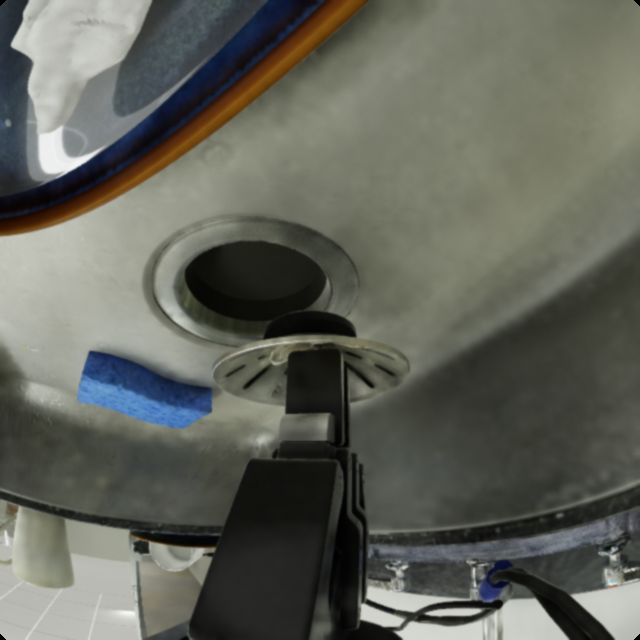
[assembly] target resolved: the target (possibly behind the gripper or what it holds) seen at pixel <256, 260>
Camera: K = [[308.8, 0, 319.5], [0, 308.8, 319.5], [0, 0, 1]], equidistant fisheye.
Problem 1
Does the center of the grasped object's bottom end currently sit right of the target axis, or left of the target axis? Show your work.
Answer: Leading end at (309, 329), target at (256, 260)
Gap along the axis ≈ 61.3 mm
Pushed straight on, it lands at (302, 238)
Its miss has a component of 46.1 px right
Scale that way ≈ 1.67 px/mm
Offset = 46.1 / 1.67 = 27.6 mm
Answer: Right
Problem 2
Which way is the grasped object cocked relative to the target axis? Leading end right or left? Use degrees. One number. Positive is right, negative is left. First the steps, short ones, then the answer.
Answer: Leading end at (309, 329)
10 mm back along its center line: (310, 349)
If it were straight, that would be at (311, 348)
The difference has a component of 0.9 px left
At about 2.25 px/mm, that's 0.9 / 2.25 = 0.4 mm
Its back end leans asin(0.4 / 10) = 2° that way, so its leading end points right
Answer: 2
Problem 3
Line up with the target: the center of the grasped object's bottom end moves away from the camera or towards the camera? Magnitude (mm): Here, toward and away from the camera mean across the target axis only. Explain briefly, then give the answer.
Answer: Leading end at (309, 329), target at (256, 260)
Gap along the axis ≈ 61.3 mm
Pushed straight on, it lands at (302, 238)
Its miss has a component of 21.8 px towards the camera
Scale that way ≈ 1.19 px/mm
Offset = 21.8 / 1.19 = 18.3 mm
Answer: 18.3 mm away
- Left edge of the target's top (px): (191, 262)
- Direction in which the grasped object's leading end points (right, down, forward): [-0.04, -0.87, 0.50]
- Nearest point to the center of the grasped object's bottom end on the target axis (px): (252, 348)
